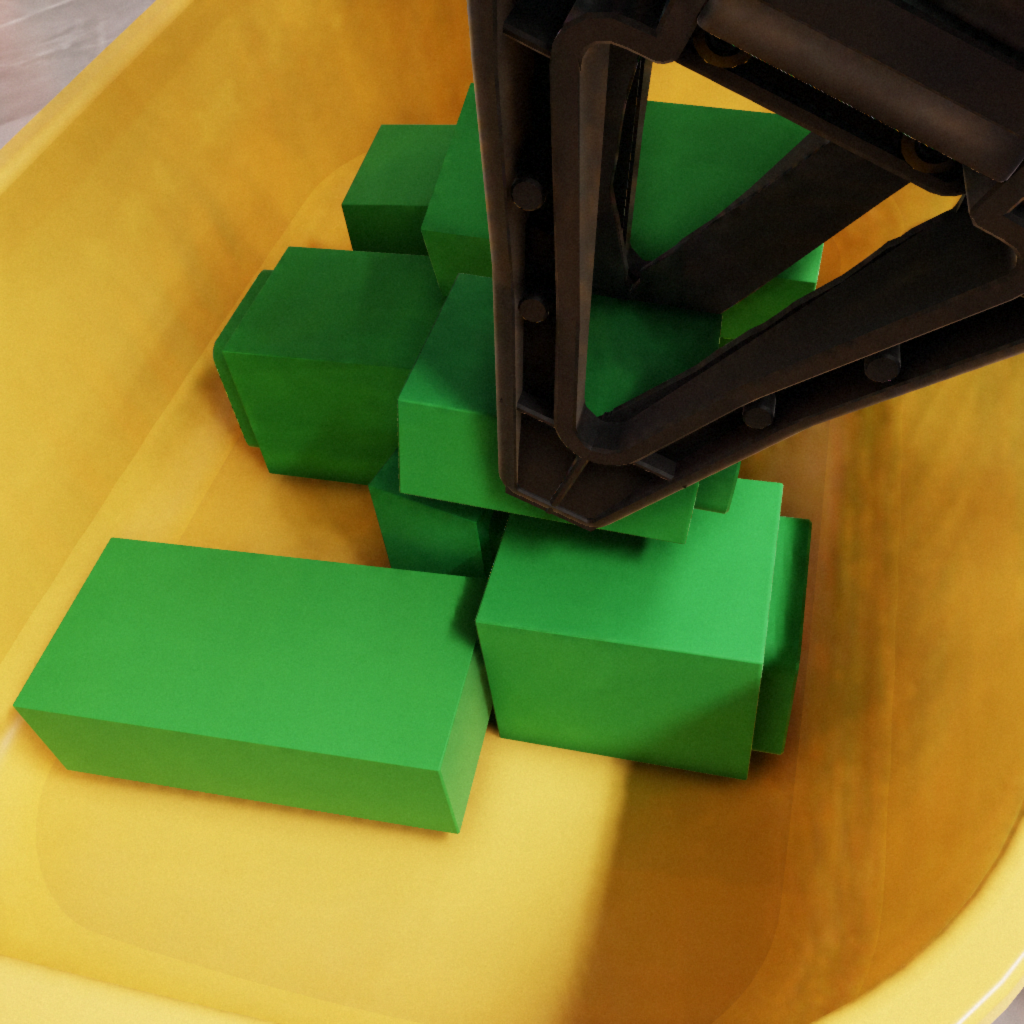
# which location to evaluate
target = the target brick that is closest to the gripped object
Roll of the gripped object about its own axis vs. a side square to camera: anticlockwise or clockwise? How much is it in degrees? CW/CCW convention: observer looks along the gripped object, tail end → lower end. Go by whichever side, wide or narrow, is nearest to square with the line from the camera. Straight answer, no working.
6° clockwise
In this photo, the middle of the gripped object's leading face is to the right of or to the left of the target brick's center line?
left
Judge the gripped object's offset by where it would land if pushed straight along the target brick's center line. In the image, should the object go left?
No
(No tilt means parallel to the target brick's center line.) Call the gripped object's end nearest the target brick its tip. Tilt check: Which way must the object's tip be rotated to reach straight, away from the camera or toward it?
The tip must be rotated 6° away from the camera.
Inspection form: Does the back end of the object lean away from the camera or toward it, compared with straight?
The back end leans 6° away from the camera.
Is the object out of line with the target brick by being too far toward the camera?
No
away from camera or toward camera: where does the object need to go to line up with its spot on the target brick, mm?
toward camera, 12 mm
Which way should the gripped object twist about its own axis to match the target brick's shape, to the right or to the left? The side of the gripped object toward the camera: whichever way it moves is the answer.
left
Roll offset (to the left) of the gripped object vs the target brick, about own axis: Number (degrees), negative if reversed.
-2
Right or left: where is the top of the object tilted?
right
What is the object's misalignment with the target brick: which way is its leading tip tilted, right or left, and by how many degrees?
Left, 9 degrees
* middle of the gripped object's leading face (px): (560, 445)
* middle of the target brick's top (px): (634, 548)
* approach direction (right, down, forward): [0.10, 0.66, 0.75]
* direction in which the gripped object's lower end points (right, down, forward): [-0.06, 0.73, 0.68]
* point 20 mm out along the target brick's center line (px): (632, 448)
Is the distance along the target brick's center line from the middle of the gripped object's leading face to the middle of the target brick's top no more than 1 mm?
no
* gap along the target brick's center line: 9 mm
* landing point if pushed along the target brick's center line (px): (564, 489)
